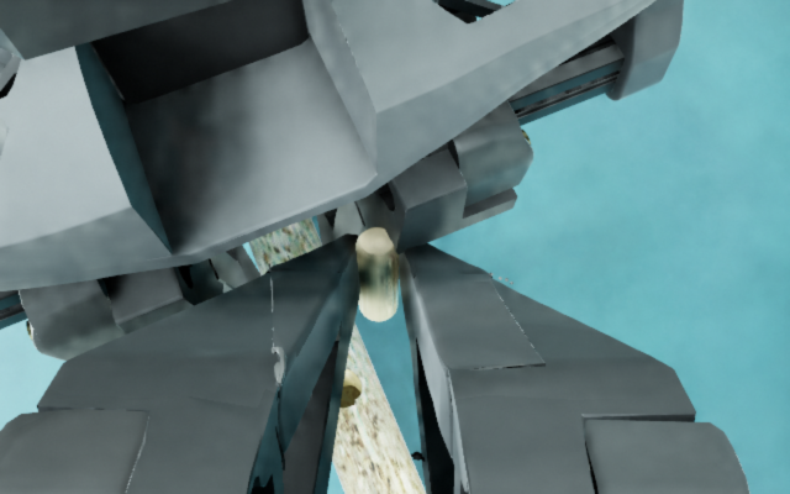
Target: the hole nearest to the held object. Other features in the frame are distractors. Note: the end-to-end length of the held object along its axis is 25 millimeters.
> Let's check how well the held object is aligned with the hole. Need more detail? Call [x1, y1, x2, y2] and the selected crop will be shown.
[220, 200, 450, 430]
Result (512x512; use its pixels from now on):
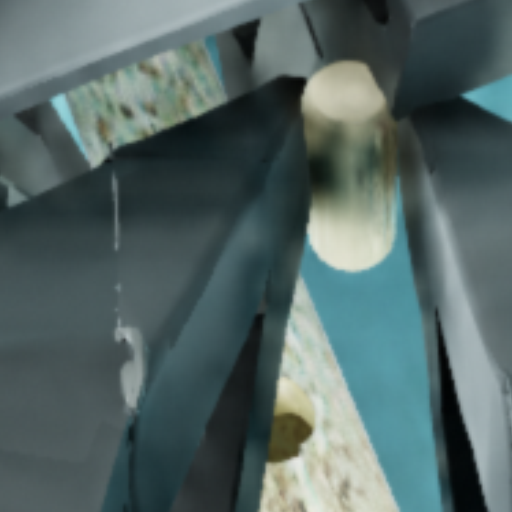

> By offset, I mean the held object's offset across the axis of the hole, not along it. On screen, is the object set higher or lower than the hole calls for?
higher

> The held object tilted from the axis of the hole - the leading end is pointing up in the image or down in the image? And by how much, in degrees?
14.1 degrees down

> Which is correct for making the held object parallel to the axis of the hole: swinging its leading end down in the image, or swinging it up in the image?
Up

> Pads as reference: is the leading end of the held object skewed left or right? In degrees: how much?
0.0 degrees
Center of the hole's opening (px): [275, 419]
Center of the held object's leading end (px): [351, 243]
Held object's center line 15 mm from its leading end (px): [350, 153]
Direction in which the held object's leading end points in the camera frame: [-0.01, 0.57, 0.82]

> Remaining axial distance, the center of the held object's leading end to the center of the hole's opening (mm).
Unclear from nearly end-on: about 11 to 31 mm. A side view would settle it.
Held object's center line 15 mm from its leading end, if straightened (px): [347, 193]
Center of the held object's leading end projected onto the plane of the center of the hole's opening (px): [355, 286]
